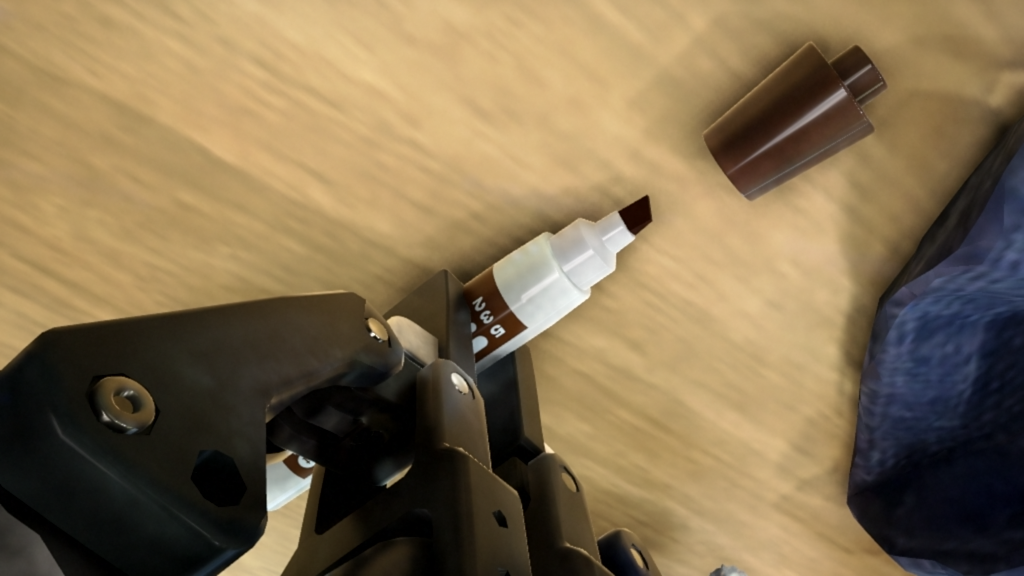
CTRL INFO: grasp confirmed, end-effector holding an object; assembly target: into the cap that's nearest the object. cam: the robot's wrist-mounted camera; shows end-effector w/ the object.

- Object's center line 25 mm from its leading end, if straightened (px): (554, 273)
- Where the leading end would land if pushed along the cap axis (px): (719, 154)
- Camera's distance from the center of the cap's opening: 15.0 cm
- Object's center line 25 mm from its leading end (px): (549, 273)
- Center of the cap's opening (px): (727, 167)
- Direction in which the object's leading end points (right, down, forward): [0.78, -0.54, -0.32]
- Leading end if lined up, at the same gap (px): (659, 215)
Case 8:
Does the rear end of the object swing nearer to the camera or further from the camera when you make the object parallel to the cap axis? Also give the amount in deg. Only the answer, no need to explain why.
6° further
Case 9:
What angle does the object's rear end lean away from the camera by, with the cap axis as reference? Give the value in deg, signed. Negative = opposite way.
-6
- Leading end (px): (652, 202)
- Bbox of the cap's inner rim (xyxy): [704, 136, 749, 199]
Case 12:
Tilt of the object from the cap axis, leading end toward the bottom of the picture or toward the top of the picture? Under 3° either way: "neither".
neither
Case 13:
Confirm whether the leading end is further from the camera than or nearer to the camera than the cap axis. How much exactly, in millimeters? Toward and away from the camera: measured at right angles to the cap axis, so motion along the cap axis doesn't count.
1.9 mm further
